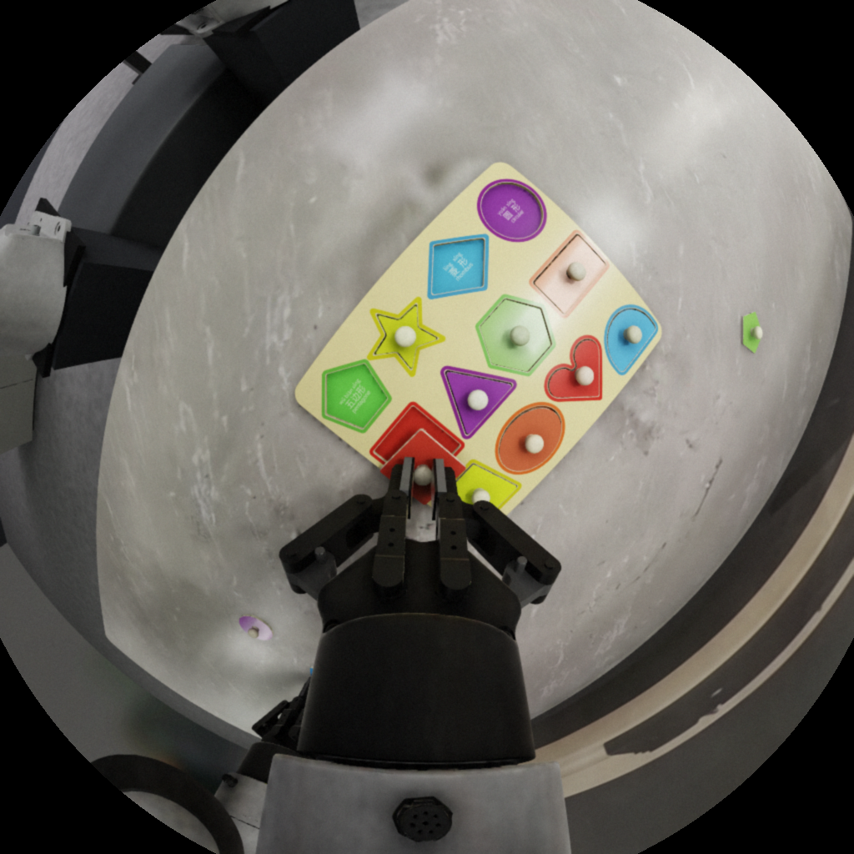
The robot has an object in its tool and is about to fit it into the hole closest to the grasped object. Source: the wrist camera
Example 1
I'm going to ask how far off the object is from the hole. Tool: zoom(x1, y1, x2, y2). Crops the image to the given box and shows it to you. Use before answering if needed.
zoom(290, 340, 490, 540)
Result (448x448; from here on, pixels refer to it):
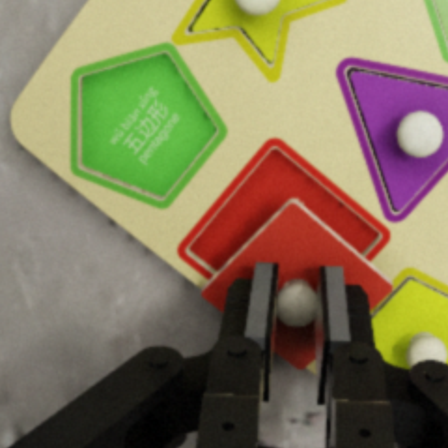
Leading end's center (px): [296, 286]
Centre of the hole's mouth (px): [283, 243]
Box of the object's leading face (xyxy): [199, 195, 394, 366]
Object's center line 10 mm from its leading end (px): [296, 303]
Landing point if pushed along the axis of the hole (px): [296, 279]
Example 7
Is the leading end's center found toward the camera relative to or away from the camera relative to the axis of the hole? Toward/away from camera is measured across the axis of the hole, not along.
Away
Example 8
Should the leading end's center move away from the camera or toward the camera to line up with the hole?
Toward
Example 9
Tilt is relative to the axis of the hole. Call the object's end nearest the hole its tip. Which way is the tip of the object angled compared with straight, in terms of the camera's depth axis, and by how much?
Toward the camera, 7°
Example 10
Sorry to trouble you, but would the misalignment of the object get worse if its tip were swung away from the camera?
No
